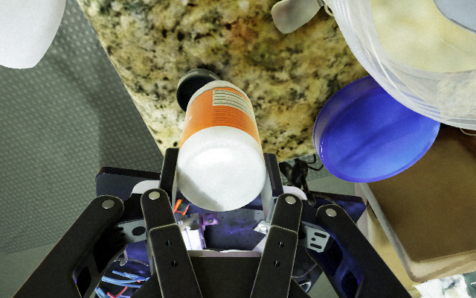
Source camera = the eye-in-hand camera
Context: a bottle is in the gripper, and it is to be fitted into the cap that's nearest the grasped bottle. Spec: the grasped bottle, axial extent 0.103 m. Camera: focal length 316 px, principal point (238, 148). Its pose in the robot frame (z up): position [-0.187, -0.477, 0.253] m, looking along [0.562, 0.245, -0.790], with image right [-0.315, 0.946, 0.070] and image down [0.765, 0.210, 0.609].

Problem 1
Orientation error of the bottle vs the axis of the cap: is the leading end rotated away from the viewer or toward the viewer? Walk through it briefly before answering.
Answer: If it were straight, the bottle would be seen about 29° from end-on
It's seen about 24° from end-on
Its rear end leans 29 - 24 = 5° toward the viewer, so its leading end points away from the viewer
So: Away
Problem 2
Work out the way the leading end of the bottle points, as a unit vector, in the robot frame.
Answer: [0.08, 0.04, -1.00]
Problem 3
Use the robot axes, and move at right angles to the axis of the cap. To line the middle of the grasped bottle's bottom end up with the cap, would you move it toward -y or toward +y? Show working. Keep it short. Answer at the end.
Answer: Move to the right ≈ -16.0 mm, along [-0.26, 0.96, 0.00]
Move away from the viewer ≈ 0.8 mm, along [0.96, 0.26, 0.00]
y: -16.0 × 0.96 + 0.8 × 0.26 = -15.2 mm
So: -y
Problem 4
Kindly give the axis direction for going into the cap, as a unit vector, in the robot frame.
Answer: [0.00, 0.00, -1.00]
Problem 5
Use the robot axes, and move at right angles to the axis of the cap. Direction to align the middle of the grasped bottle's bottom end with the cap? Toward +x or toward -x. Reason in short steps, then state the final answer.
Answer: Move to the right ≈ -16.0 mm, along [-0.26, 0.96, 0.00]
Move away from the viewer ≈ 0.8 mm, along [0.96, 0.26, 0.00]
x: -16.0 × -0.26 + 0.8 × 0.96 = 4.9 mm
So: +x
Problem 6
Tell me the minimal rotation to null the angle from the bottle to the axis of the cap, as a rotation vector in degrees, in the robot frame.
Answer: [-2, 5, 0]
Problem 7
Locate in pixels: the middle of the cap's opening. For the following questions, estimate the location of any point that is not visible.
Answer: (200, 97)
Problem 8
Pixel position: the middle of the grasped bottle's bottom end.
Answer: (219, 101)
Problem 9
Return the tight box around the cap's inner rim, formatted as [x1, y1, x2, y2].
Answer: [177, 76, 222, 116]
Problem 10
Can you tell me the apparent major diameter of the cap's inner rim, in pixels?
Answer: 45
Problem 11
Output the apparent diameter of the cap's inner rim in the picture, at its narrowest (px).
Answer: 39
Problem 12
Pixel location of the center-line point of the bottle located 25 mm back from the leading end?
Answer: (220, 115)
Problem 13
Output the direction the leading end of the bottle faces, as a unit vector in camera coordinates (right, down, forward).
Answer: [-0.06, -0.54, 0.84]
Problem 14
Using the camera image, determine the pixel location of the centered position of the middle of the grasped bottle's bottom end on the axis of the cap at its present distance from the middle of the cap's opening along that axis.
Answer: (200, 102)
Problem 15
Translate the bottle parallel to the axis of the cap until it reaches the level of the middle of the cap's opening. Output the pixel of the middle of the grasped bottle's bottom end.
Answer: (219, 96)
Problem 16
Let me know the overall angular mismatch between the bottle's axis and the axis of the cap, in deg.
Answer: 5
